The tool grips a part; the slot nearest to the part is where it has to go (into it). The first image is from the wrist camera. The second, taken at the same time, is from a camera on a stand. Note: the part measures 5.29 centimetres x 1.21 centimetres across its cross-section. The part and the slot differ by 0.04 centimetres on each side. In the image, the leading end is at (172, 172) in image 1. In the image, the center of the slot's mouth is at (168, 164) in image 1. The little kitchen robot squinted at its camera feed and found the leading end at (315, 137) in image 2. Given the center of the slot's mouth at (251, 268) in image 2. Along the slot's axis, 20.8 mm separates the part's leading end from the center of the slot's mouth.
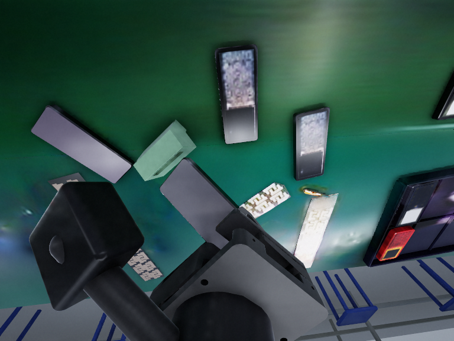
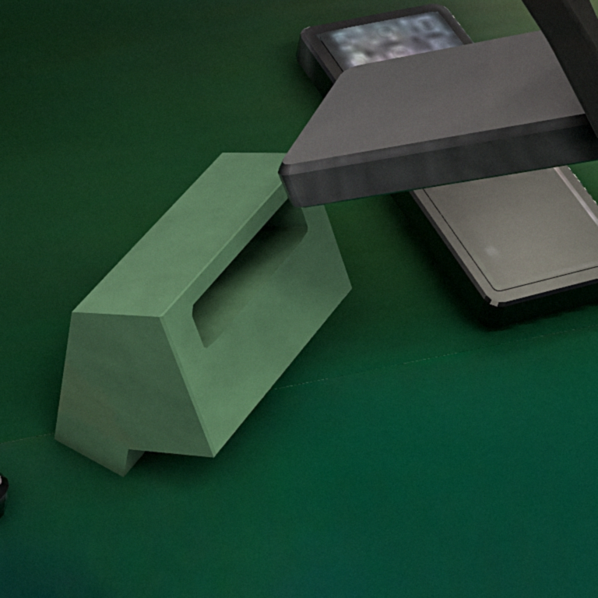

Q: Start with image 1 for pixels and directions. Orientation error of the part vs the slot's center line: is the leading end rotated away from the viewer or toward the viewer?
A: Away
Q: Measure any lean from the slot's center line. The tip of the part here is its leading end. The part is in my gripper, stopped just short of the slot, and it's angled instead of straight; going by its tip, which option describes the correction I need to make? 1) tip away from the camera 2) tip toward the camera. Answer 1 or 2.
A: 2
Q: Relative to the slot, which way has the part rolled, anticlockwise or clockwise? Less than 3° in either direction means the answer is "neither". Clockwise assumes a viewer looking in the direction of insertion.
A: neither
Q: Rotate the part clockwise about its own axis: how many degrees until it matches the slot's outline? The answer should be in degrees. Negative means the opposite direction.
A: -1
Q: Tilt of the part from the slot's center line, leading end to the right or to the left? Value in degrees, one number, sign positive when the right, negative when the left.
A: -6
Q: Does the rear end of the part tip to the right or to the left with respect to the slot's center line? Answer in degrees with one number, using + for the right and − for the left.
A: 6
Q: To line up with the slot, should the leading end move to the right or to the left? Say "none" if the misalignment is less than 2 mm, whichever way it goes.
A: none
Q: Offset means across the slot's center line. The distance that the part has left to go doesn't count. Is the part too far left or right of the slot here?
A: left
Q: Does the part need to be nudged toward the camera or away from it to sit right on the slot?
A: Away from it
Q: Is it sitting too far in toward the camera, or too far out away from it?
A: Too far in toward the camera
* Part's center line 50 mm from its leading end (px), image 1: (202, 203)
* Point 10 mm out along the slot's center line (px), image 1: (172, 169)
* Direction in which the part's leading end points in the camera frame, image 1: [-0.71, -0.69, 0.17]
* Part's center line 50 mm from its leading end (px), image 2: (501, 103)
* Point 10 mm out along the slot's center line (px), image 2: (284, 270)
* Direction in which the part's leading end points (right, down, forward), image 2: [-0.87, 0.12, 0.47]
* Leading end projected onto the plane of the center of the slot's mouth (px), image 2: (245, 136)
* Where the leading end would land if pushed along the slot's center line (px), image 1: (162, 158)
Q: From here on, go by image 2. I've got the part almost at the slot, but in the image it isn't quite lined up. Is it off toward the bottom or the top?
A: top
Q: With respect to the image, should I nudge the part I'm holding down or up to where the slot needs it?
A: down
